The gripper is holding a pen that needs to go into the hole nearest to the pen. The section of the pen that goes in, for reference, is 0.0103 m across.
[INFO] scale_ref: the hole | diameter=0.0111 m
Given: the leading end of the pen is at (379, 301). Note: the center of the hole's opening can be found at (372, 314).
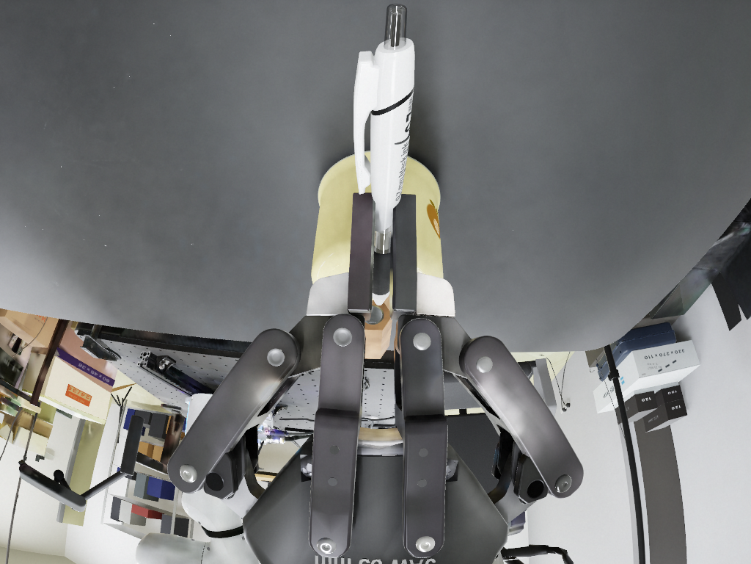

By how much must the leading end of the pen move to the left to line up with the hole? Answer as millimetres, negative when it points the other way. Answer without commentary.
3.1
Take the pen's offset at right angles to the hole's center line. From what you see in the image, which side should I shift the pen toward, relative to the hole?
The left
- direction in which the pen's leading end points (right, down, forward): [-0.02, 0.46, 0.89]
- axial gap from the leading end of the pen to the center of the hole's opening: 29.6 mm
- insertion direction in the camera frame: [-0.02, 0.58, 0.81]
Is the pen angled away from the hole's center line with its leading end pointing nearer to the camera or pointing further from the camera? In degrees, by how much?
further, 8.6°
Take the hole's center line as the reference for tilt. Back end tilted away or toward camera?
toward
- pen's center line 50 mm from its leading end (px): (382, 247)
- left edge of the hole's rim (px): (363, 314)
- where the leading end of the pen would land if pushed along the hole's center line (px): (377, 330)
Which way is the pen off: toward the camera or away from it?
Toward the camera, 10.0 mm.
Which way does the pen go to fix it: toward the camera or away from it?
Away from the camera, 10.0 mm.
